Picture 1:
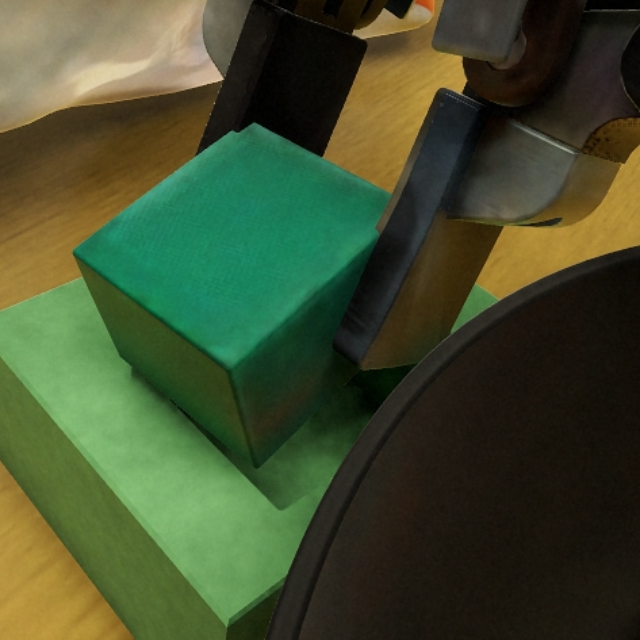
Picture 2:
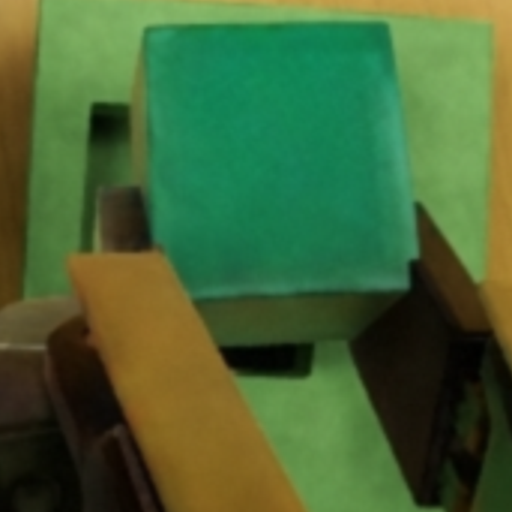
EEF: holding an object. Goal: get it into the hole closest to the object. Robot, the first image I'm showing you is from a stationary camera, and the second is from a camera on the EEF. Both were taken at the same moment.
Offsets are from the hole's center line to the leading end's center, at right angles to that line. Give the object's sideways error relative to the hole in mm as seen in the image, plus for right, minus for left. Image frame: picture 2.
+5.6 mm

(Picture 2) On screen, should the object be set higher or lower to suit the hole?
lower

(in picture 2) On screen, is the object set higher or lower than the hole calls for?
higher

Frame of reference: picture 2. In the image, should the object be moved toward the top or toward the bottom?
Bottom

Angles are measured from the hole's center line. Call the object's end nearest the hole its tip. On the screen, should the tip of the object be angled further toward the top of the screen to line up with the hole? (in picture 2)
Yes

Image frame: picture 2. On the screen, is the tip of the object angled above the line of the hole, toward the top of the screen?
No

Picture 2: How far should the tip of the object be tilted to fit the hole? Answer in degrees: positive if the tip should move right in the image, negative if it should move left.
+1.6°

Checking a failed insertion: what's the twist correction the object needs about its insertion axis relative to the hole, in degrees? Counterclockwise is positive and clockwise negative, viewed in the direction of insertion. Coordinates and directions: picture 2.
-5.0°

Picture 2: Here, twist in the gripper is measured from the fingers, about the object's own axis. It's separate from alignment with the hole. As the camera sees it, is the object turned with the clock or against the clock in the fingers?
against

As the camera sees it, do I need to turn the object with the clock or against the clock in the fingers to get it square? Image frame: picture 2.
with
